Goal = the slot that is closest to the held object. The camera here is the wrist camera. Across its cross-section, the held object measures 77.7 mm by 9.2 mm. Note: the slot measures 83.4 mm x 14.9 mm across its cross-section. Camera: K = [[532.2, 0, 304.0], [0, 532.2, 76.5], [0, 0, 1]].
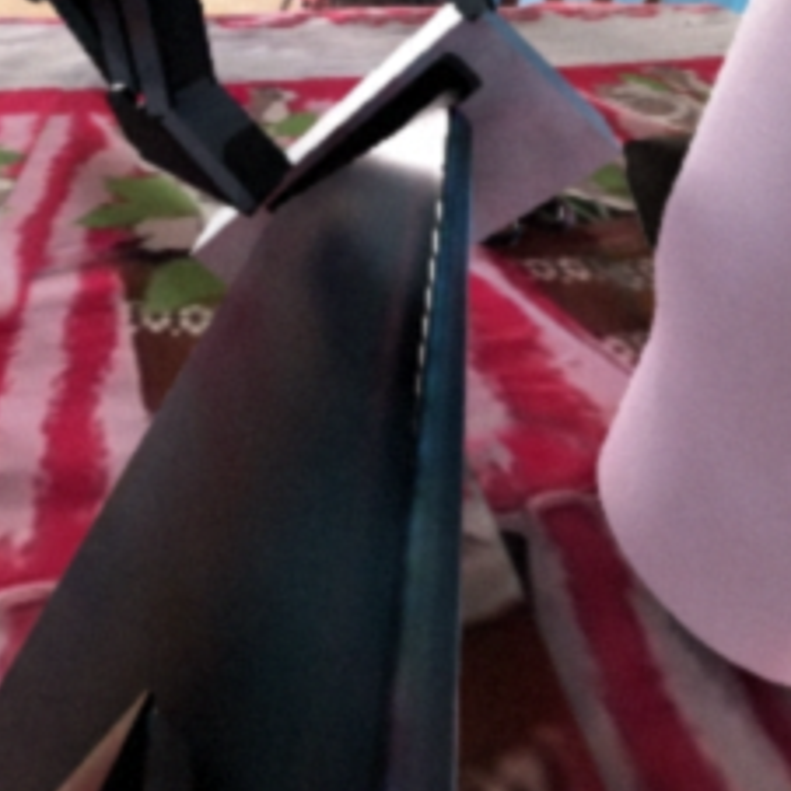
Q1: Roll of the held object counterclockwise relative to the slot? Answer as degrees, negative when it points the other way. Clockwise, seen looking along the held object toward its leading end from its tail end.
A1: -7
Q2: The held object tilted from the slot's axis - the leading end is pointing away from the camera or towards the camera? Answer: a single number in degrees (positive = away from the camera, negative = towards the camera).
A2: +2
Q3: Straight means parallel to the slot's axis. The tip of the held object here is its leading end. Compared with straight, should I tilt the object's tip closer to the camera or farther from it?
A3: Closer to the camera.
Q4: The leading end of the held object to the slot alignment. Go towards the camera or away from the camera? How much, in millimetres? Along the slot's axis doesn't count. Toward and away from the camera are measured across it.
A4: towards, 1.4 mm
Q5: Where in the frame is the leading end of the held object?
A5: (364, 167)
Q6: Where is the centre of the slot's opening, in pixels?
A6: (362, 153)
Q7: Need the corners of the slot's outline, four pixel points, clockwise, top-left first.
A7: (269, 203), (442, 57), (478, 91), (299, 230)
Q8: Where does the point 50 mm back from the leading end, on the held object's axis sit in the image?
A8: (323, 275)
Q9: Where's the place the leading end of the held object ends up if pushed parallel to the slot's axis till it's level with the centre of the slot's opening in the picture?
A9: (366, 158)
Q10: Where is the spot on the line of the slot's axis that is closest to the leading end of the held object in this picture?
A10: (360, 162)
